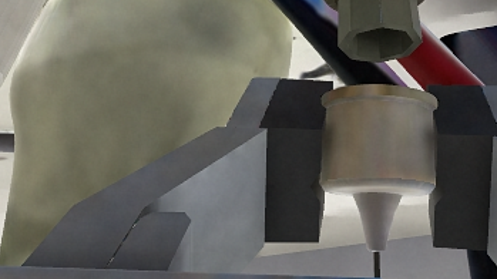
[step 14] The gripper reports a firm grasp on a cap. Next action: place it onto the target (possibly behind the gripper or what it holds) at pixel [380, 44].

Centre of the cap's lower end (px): [379, 101]
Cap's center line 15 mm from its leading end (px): [377, 212]
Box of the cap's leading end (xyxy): [321, 84, 437, 115]
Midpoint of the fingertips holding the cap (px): [378, 114]
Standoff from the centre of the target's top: 5.3 mm
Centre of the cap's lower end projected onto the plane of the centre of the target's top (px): [377, 70]
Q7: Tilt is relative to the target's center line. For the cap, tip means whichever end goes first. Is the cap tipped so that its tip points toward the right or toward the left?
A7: Its tip points toward the right.
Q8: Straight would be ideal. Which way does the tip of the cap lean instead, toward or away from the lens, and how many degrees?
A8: Toward the lens, 6°
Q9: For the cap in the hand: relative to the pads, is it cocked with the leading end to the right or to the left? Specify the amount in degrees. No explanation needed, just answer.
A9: 0 degrees
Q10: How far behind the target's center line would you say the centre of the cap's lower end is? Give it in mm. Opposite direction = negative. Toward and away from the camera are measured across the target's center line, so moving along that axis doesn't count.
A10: 9.8
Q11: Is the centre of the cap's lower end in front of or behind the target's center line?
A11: Behind
